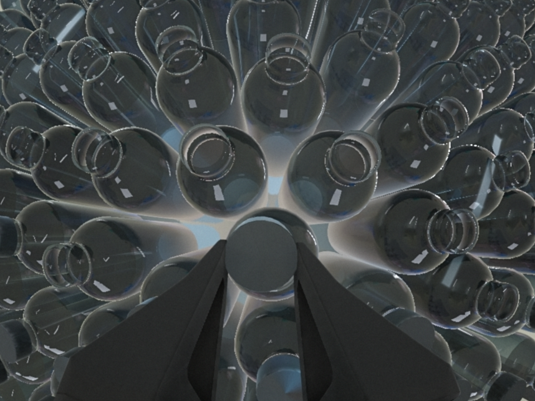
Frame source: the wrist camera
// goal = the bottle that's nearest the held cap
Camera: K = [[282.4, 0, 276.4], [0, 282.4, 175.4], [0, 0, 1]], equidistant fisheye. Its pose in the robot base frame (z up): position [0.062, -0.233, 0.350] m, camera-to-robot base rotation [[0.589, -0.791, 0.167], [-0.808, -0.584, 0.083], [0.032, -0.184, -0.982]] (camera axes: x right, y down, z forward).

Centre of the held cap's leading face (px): [261, 248]
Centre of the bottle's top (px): [272, 265]
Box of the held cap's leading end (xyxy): [228, 216, 293, 279]
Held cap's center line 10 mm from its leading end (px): [261, 253]
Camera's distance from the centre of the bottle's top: 12.8 cm
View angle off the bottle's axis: 7.7°
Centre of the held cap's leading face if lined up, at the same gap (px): [272, 267]
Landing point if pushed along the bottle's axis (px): [261, 248]
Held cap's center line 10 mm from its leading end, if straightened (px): [260, 250]
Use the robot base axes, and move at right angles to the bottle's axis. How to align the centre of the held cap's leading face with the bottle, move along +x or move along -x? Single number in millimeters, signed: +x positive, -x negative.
-3.6
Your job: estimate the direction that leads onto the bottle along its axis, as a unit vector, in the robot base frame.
[0.00, 0.00, -1.00]
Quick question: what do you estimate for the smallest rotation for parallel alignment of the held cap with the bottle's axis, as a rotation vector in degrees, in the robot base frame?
[-5, 5, 0]
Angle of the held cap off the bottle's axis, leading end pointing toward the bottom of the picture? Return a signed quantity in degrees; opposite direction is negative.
-7.0
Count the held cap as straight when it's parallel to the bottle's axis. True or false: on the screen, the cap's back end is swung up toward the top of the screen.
False
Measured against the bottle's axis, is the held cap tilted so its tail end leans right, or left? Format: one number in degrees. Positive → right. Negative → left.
1.0
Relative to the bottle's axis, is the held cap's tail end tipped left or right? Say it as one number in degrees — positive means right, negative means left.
1.0
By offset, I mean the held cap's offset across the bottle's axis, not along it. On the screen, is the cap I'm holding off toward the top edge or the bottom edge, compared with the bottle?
top
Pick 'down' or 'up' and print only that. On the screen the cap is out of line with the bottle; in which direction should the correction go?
down
